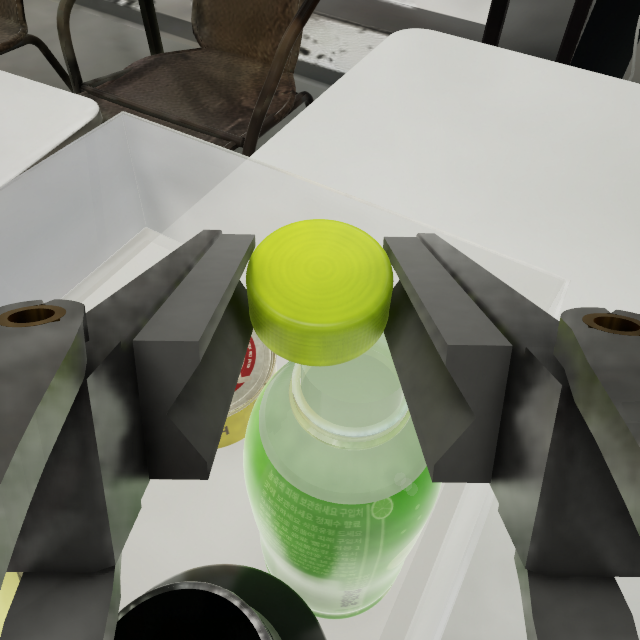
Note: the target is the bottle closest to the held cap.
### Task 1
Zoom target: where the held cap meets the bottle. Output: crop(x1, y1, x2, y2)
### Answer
crop(170, 150, 470, 450)
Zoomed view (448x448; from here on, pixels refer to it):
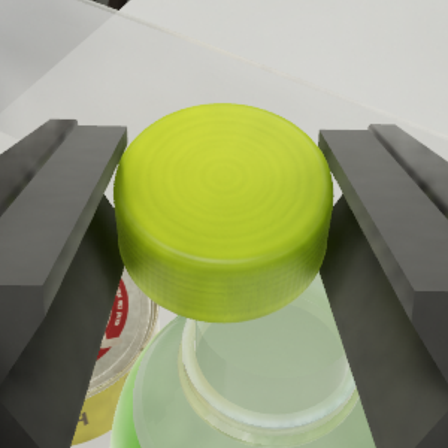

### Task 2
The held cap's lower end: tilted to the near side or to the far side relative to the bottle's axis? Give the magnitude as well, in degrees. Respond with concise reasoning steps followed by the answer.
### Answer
If it were straight, the held cap would be seen about 40° from end-on
It's seen about 37° from end-on
Its top leans 40 - 37 = 3° to the near side, so its lower end points to the far side
Final answer: 3° to the far side

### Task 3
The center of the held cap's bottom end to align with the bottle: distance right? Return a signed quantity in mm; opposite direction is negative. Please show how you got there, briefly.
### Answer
Lower end at (222,233), bottle at (277,304)
Gap along the axis ≈ 10.9 mm
Pushed straight on, it lands at (221,277)
Its miss has a component of 57.9 px left
Scale that way ≈ 6.41 px/mm
Offset = 57.9 / 6.41 = 9.0 mm
Final answer: 9.0

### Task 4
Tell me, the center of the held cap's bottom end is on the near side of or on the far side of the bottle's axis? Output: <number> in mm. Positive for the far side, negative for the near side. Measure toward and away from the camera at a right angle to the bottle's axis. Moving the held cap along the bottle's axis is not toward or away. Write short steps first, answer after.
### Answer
Lower end at (222,233), bottle at (277,304)
Gap along the axis ≈ 10.9 mm
Pushed straight on, it lands at (221,277)
Its miss has a component of 22.9 px to the far side
Scale that way ≈ 5.21 px/mm
Offset = 22.9 / 5.21 = 4.4 mm
Final answer: 4.4
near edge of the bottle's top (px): (274,378)
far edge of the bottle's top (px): (280,240)
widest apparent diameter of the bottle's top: 167 px
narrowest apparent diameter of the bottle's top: 136 px
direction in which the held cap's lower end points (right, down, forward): [-0.01, 0.57, 0.82]
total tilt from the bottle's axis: 3°
